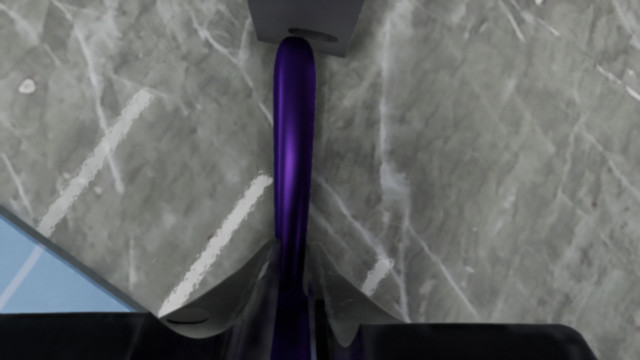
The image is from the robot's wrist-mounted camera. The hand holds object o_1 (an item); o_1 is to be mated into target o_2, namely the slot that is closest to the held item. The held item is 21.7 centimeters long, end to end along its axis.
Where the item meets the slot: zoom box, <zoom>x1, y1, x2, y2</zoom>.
<zoom>130, 0, 370, 240</zoom>
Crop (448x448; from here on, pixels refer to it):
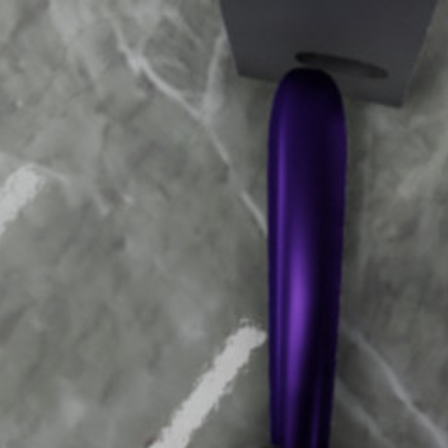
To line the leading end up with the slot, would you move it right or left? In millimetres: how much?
7.3 mm right
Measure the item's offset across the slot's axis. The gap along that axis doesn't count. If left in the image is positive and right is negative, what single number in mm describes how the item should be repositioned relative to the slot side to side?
-7.3 mm
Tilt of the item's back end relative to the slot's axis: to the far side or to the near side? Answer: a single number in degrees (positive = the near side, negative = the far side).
0
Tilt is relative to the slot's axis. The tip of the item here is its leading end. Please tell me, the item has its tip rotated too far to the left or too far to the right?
Too far to the left.
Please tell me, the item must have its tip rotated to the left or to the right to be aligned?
To the right.
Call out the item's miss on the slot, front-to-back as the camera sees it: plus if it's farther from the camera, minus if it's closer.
-11.6 mm
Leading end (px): x=308, y=69
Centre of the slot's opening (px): x=341, y=66
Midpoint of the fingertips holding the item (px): x=297, y=443
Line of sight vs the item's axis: 68°
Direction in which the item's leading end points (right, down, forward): [0.03, -1.00, 0.01]
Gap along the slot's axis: 7.3 mm
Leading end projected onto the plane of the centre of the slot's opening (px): x=314, y=37
